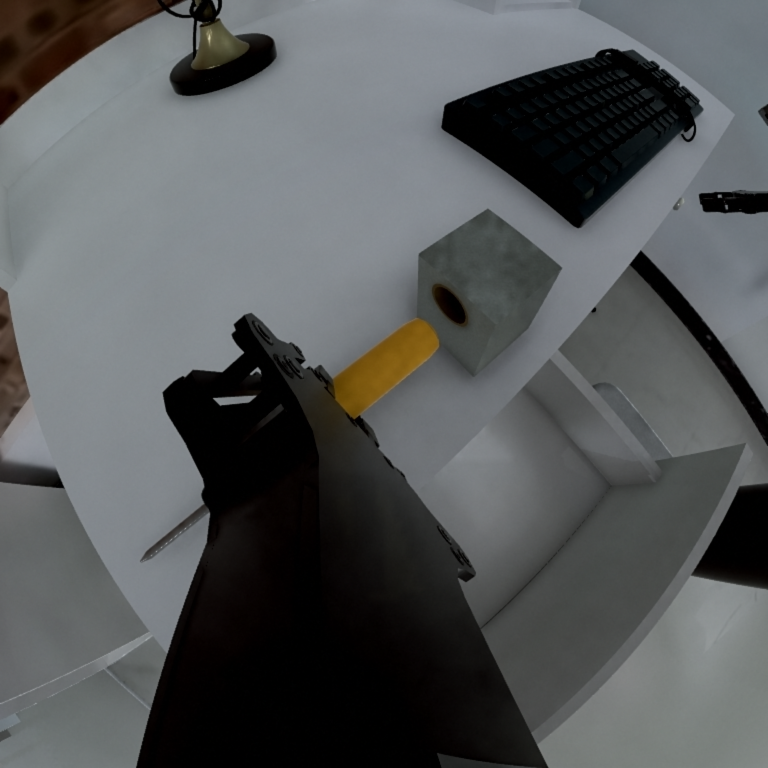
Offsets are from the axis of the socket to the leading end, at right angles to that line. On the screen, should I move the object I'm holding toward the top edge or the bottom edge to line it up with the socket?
top
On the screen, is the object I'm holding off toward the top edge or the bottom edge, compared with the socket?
bottom
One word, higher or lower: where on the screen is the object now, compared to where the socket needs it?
lower
